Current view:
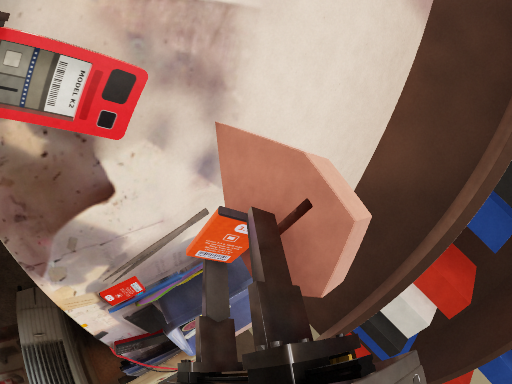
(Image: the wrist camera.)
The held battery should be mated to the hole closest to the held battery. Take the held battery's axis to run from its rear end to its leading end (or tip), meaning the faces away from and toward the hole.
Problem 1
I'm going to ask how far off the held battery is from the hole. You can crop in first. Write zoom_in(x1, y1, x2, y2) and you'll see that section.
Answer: zoom_in(160, 140, 360, 340)
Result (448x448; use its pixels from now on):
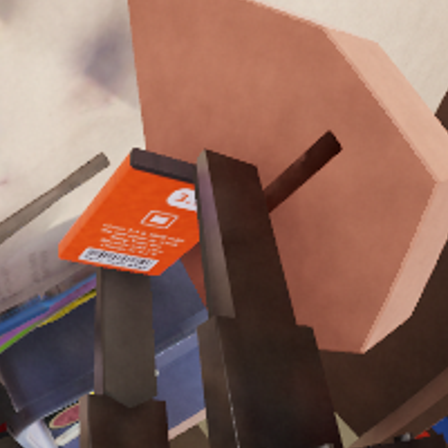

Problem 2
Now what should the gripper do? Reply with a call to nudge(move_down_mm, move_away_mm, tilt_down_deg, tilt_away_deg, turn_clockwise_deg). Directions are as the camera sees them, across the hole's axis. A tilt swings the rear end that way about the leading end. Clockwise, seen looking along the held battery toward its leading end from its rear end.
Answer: nudge(-5.5, -23.4, 20, -12, -3)

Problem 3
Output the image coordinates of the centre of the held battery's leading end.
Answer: (199, 233)

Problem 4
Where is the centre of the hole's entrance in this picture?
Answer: (268, 199)

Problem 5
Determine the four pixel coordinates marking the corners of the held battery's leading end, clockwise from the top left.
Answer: (156, 262), (251, 177), (254, 195), (158, 277)

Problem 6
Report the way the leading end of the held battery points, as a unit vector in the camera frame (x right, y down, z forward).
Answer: [0.83, 0.28, 0.49]

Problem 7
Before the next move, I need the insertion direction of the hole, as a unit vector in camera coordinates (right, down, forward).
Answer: [0.67, 0.01, 0.74]

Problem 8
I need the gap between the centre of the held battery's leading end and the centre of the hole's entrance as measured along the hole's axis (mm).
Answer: 4.6 mm

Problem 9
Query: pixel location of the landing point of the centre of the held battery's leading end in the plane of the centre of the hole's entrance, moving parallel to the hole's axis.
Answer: (210, 231)

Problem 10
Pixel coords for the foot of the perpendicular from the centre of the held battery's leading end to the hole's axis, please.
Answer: (258, 201)
